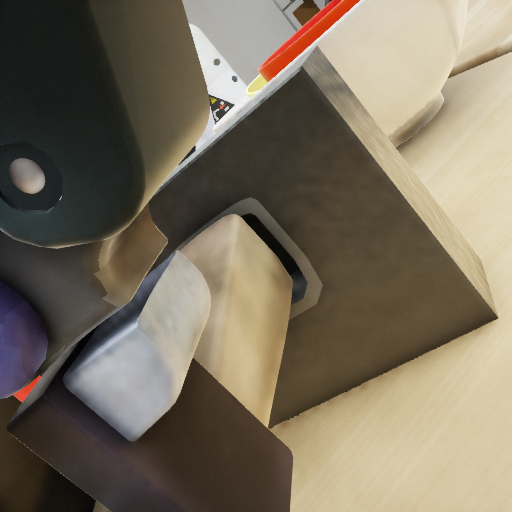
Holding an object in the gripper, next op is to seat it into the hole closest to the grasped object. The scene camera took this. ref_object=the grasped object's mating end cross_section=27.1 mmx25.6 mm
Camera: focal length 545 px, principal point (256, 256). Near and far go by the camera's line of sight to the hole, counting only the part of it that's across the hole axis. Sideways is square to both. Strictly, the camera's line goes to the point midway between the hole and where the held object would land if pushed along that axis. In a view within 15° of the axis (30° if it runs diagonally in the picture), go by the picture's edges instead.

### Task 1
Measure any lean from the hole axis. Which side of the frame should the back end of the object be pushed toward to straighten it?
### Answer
Left
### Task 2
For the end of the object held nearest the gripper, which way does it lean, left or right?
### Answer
right
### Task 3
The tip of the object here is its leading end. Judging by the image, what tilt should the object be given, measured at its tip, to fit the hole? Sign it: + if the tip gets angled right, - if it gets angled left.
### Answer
2°
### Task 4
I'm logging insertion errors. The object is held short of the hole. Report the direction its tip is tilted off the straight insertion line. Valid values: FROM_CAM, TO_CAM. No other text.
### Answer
FROM_CAM
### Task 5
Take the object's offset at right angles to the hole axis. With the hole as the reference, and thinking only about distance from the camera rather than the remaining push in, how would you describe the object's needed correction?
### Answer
Further from the camera
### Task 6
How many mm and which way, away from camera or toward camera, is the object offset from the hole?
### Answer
1.8 mm toward the camera.
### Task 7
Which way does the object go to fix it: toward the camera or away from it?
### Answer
Away from the camera, 1.8 mm.
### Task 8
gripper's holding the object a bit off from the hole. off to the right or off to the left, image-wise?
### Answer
to the left
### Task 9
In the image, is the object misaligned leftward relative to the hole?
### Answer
Yes
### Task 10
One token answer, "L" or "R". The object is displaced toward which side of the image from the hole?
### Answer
L
